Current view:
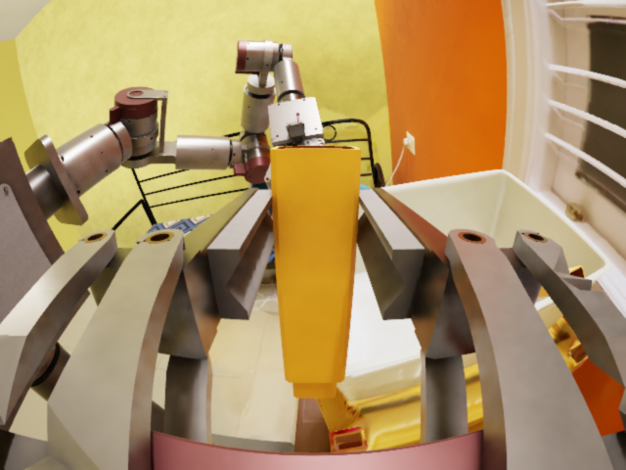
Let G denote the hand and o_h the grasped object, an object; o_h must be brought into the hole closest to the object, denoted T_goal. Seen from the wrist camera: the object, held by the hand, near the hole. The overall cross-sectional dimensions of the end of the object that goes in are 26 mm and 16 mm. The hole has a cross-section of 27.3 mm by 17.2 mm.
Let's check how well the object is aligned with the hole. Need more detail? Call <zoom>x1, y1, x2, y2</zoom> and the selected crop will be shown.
<zoom>140, 180, 430, 470</zoom>
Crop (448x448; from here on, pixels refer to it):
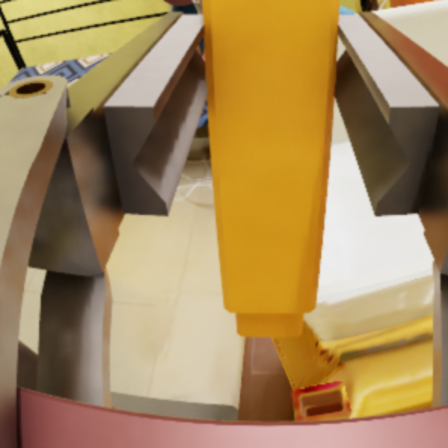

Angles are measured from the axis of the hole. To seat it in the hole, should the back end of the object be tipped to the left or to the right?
left

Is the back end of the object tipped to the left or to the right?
right

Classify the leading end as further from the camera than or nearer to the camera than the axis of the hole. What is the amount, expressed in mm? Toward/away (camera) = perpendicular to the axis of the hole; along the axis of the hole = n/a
8.4 mm further

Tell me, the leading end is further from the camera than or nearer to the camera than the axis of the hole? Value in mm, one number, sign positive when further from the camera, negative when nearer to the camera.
8.4

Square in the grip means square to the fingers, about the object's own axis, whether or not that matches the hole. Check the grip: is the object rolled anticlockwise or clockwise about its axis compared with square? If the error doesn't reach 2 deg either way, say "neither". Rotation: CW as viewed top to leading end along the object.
neither

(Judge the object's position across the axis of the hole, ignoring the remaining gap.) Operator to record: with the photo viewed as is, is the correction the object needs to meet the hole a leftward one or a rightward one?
Rightward

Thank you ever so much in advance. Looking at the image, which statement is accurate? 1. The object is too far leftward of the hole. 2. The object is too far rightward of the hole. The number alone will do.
1

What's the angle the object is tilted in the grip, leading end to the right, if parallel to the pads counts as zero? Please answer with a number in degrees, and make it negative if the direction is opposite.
-0.1

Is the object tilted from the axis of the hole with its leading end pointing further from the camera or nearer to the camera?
nearer

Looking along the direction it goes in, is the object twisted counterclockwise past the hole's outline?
No.

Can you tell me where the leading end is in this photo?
[269, 321]

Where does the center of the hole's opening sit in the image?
[321, 402]

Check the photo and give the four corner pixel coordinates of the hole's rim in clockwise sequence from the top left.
[298, 393], [340, 387], [344, 410], [301, 417]

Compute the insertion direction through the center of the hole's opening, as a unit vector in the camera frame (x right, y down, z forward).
[0.16, 0.83, 0.54]

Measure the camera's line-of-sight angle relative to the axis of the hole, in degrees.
14.5

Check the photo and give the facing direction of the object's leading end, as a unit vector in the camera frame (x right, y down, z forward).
[0.00, 0.93, 0.36]

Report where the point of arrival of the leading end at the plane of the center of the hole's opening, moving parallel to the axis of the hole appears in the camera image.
[299, 396]
